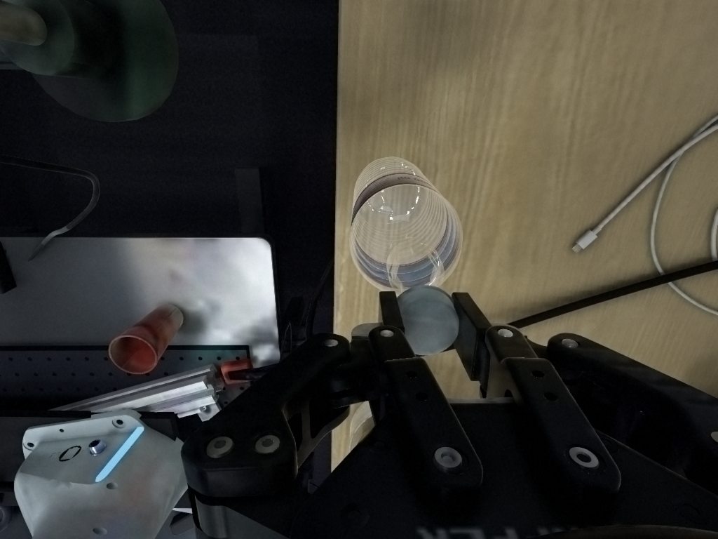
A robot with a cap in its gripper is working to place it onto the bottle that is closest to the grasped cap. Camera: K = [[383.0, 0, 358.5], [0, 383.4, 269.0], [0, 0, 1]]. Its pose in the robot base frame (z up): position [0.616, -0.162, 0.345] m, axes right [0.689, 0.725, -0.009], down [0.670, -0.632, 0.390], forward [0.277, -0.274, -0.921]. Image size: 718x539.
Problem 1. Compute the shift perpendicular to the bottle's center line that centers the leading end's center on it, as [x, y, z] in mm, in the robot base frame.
[-11.9, 8.2, 0.0]
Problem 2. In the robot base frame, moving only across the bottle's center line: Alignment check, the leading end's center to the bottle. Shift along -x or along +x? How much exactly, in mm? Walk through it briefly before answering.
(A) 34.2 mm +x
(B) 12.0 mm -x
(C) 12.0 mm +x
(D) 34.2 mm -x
Move right ≈ 2.3 mm, along [0.42, 0.91, 0.00]
Move to the far side ≈ -14.3 mm, along [0.91, -0.42, 0.00]
x: 2.3 × 0.42 + -14.3 × 0.91 = -12.0 mm
=> B
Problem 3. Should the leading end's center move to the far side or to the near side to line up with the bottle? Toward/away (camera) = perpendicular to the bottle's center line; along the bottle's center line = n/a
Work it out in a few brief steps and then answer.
Leading end at (422, 314), bottle at (416, 275)
Gap along the axis ≈ 10.5 mm
Pushed straight on, it lands at (419, 303)
Its miss has a component of 27.8 px to the far side
Scale that way ≈ 1.95 px/mm
Offset = 27.8 / 1.95 = 14.3 mm
=> Near side
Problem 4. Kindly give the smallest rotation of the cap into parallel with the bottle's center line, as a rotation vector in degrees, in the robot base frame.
[1, 0, 0]
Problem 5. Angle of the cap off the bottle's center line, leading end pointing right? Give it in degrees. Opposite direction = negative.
-1
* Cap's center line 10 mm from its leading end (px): (426, 326)
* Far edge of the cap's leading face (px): (431, 341)
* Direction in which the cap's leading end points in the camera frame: [0.00, -0.39, 0.92]
